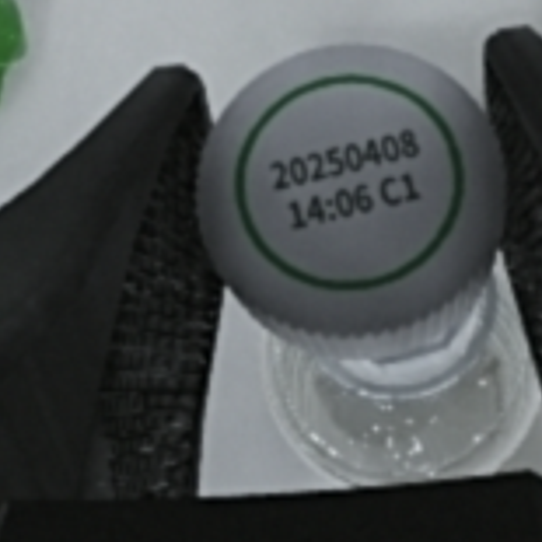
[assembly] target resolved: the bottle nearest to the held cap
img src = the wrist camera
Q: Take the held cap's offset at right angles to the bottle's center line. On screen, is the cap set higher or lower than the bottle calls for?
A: lower
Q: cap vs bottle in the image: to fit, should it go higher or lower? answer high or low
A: high
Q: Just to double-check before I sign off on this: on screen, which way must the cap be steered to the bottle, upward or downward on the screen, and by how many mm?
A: Upward, 2.4 mm
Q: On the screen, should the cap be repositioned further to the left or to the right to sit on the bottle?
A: It should be repositioned further to the right.
